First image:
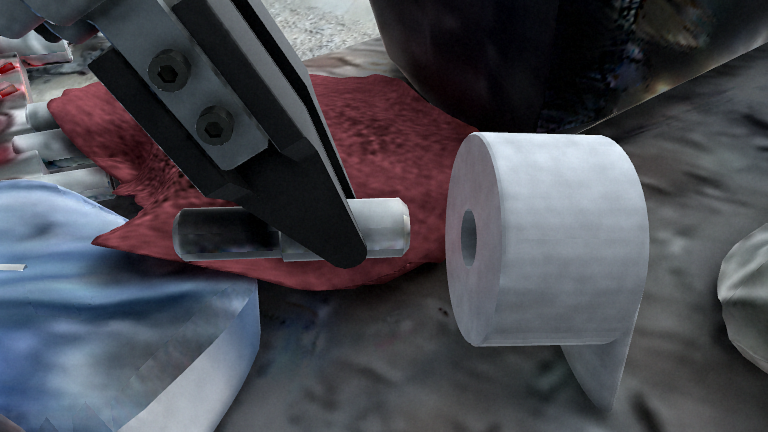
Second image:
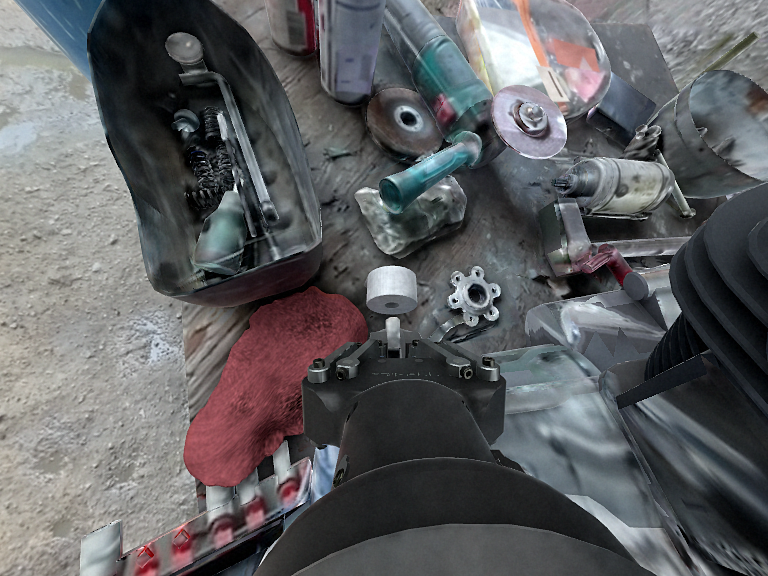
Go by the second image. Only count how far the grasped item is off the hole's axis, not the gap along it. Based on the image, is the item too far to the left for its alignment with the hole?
No
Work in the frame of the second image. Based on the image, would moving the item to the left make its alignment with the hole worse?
No
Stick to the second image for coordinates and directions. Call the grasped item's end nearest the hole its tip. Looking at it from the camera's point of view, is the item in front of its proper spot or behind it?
front
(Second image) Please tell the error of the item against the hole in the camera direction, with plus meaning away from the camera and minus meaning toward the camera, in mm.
-3 mm
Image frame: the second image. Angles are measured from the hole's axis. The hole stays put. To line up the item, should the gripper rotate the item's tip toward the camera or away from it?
Rotate the tip 2° away from the camera.
